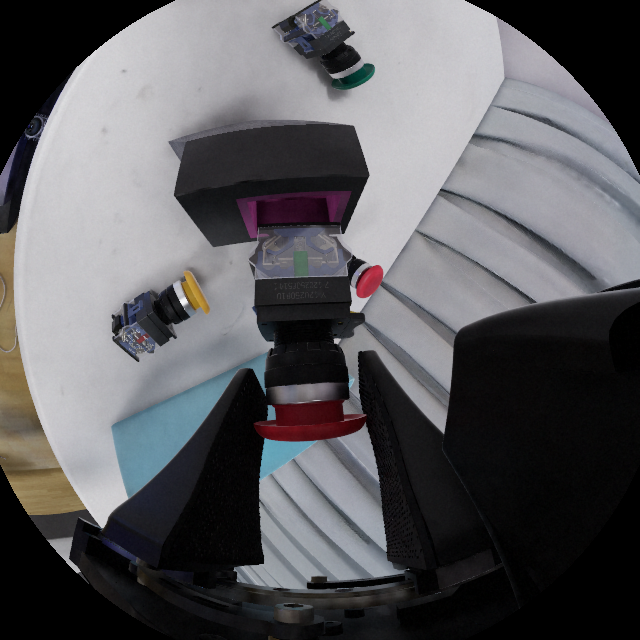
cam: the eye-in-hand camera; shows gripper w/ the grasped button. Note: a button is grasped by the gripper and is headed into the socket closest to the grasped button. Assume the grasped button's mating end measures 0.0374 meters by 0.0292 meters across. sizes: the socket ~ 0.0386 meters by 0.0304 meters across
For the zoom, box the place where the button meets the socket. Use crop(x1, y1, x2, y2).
crop(100, 200, 480, 580)
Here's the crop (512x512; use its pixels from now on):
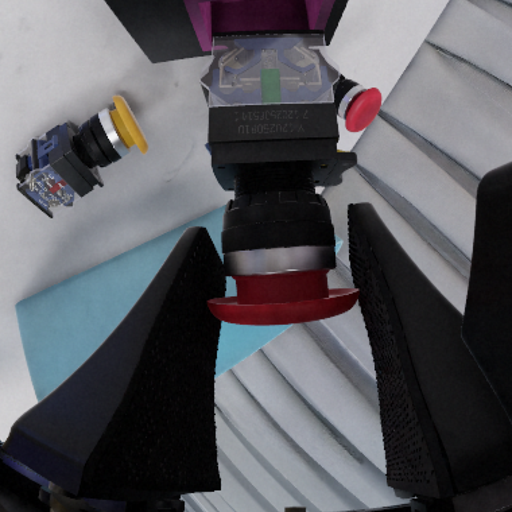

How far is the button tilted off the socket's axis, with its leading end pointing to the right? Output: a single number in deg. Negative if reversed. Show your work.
Leading end at [268, 59]
50 mm back along its center line: [276, 216]
If it were straight, that would be at [285, 217]
The difference has a component of 9.1 px to the left
At about 3.56 px/mm, that's 9.1 / 3.56 = 2.6 mm
Its tail end leans asin(2.6 / 50) = 3° that way, so its leading end points to the right
Answer: 3

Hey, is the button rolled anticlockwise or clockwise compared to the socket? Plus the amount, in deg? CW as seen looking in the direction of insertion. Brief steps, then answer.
Across its leading end, its midline runs from [217, 62] to [318, 59]
Matched to the socket, that would run from [217, 62] to [318, 59]
So it's rolled about 0°
Answer: 0°

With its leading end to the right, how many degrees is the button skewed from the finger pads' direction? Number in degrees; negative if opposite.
3

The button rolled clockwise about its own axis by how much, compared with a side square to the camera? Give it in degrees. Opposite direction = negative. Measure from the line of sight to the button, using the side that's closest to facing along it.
2

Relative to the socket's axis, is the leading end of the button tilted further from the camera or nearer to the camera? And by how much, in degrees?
13° further

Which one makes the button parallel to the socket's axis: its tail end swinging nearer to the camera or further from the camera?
further

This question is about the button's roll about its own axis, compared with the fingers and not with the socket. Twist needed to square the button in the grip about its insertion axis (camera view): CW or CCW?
CCW

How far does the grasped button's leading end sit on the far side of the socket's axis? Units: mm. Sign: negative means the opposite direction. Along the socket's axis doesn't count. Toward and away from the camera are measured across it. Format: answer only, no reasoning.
-0.7

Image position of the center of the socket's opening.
[261, 21]

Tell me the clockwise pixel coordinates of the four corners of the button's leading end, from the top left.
[211, 32], [325, 29], [313, 82], [222, 86]

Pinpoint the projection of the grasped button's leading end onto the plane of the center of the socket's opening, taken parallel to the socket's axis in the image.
[264, 20]

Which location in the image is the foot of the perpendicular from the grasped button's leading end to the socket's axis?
[265, 60]

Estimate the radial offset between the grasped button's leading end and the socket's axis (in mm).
1.1
